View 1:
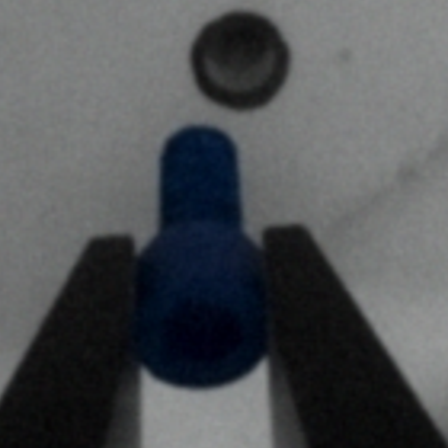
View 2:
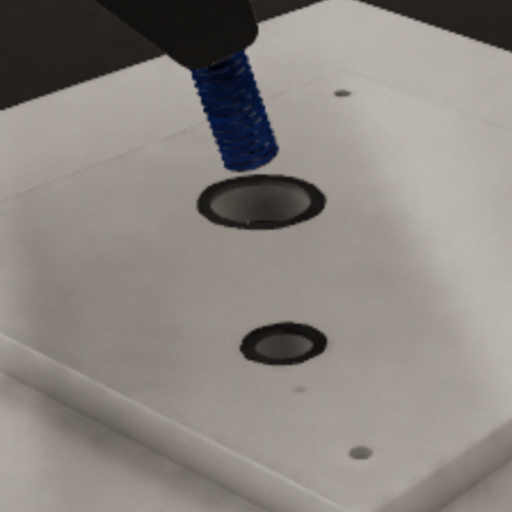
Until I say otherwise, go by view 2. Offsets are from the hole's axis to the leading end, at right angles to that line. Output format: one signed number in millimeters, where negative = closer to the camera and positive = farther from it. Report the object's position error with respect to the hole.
5.6
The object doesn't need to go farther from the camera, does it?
No, it doesn't.
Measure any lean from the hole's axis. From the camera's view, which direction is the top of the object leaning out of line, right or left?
Left
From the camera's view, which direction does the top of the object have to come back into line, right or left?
Right
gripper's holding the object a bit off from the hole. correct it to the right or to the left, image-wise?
to the right
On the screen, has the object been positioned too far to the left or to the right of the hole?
It has been positioned too far to the left.
